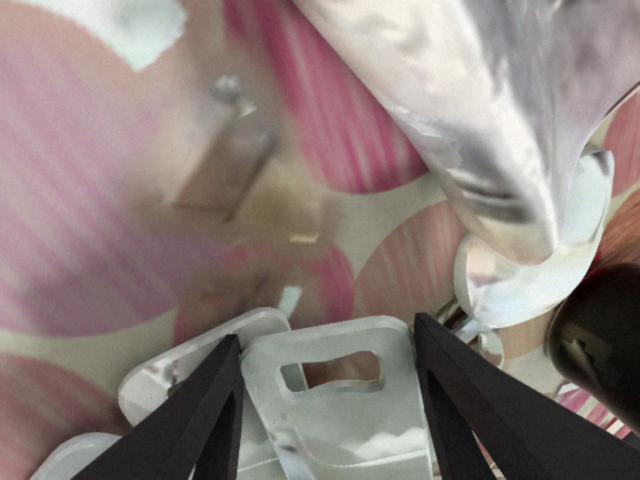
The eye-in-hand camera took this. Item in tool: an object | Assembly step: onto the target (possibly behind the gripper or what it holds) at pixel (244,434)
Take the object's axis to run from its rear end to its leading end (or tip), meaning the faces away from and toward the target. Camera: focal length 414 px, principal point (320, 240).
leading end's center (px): (345, 420)
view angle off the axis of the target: 53.4°
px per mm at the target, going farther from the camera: 2.0
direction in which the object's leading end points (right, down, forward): [-0.02, -0.51, 0.86]
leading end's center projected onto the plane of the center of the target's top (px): (325, 390)
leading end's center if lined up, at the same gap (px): (259, 469)

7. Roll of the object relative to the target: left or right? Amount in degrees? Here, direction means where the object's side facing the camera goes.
left, 1.7°

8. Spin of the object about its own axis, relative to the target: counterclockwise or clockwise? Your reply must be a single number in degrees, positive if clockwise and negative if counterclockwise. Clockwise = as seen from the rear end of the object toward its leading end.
-1.7

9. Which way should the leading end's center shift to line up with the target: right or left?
left

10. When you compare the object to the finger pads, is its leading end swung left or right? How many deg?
right, 0.7°

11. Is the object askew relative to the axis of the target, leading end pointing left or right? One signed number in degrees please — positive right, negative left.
27.0
